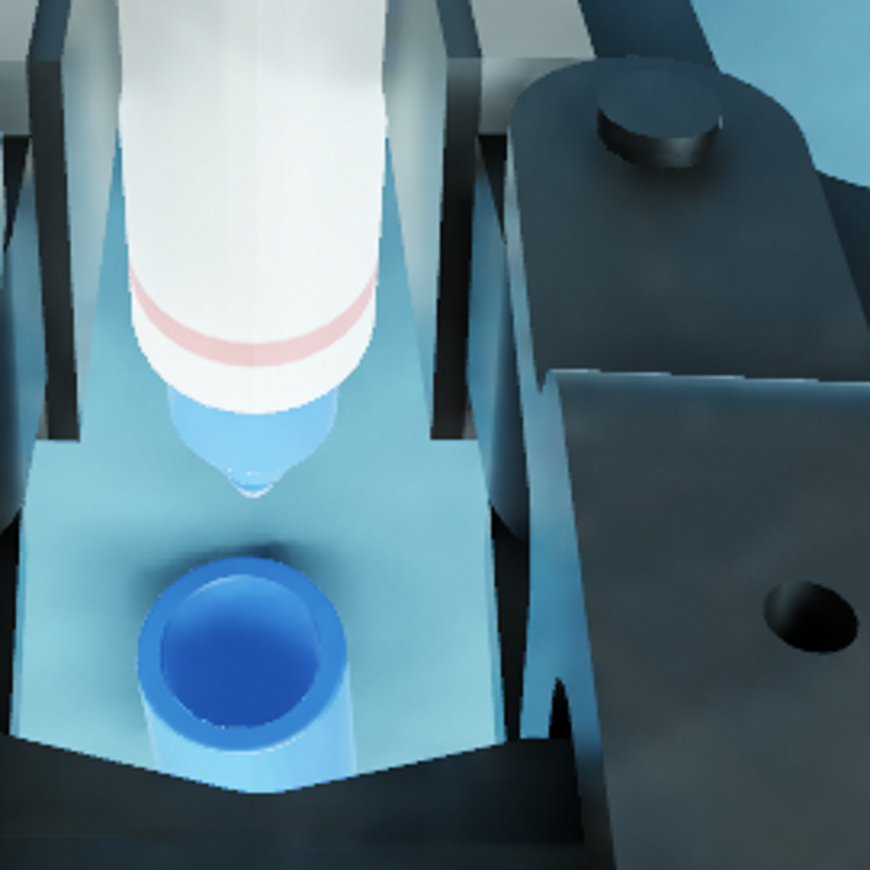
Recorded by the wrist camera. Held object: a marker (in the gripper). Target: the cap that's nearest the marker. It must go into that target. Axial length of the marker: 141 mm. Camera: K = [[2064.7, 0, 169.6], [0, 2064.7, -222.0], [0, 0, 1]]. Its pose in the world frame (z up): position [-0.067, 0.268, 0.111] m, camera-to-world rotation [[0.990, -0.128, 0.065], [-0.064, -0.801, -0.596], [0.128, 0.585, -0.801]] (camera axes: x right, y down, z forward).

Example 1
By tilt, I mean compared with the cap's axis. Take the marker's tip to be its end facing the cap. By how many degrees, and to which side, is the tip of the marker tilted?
4° to the left
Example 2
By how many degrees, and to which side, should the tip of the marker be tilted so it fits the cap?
4° to the right
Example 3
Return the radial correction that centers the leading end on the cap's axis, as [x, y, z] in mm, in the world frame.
[-2.9, -0.1, -0.3]
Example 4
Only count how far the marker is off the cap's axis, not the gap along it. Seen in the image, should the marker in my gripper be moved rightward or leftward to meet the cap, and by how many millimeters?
Leftward, 2.9 mm
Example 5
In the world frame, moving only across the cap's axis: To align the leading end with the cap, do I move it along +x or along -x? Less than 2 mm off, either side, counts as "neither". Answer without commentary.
-x
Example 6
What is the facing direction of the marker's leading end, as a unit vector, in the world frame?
[-0.03, -1.00, -0.08]
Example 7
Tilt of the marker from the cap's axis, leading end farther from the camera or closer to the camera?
farther
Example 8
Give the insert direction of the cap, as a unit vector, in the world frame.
[0.03, -1.00, 0.00]
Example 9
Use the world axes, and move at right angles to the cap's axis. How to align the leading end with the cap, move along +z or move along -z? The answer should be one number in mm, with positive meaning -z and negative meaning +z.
0.3
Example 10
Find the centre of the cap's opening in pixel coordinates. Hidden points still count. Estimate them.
(240, 650)
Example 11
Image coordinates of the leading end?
(253, 489)
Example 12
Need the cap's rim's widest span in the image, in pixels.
156 px
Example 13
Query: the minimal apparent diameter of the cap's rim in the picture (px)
145 px
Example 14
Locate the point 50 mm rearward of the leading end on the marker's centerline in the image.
(253, 92)
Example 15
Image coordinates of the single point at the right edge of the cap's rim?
(318, 639)
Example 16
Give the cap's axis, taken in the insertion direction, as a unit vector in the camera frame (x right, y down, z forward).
[0.10, 0.80, 0.60]
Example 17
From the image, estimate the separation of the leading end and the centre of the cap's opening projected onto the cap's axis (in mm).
23.9 mm
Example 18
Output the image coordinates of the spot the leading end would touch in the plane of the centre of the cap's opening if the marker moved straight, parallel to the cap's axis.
(273, 647)
